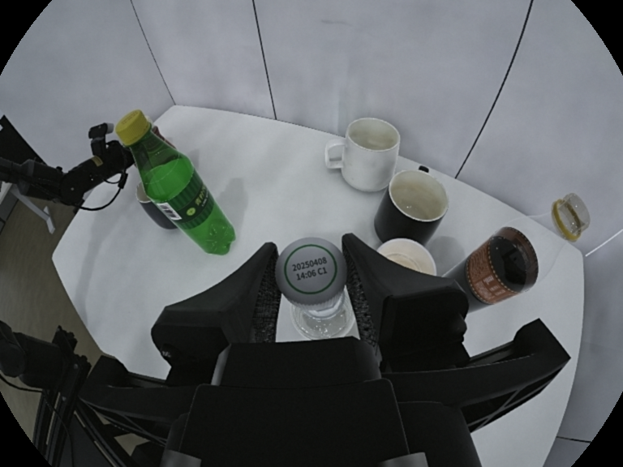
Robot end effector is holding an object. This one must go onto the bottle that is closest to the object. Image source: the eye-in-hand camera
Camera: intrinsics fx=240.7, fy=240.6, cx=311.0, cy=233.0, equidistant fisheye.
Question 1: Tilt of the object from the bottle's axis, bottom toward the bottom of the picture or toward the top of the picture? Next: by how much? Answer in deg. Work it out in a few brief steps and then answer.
Bottom at (312,278)
10 mm back along its center line: (311,271)
If it were straight, that would be at (311,271)
The difference has a component of 0.0 px toward the bottom of the picture
At about 2.19 px/mm, that's 0.0 / 2.19 = 0.0 mm
Its rear end leans asin(0.0 / 10) = 0° that way
So: 0°
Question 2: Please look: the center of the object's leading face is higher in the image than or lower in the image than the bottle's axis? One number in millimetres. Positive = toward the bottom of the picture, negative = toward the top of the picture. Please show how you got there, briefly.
Bottom at (312,278), bottle at (320,291)
Gap along the axis ≈ 36.7 mm
Pushed straight on, it lands at (316,295)
Its miss has a component of 3.8 px toward the bottom of the picture
Scale that way ≈ 1.57 px/mm
Offset = 3.8 / 1.57 = 2.4 mm
So: 2.4
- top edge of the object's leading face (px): (312,248)
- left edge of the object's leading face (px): (279,278)
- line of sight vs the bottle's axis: 14°
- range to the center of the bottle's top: 15.0 cm
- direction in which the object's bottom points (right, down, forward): [0.07, 0.46, 0.89]
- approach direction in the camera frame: [0.07, 0.46, 0.89]
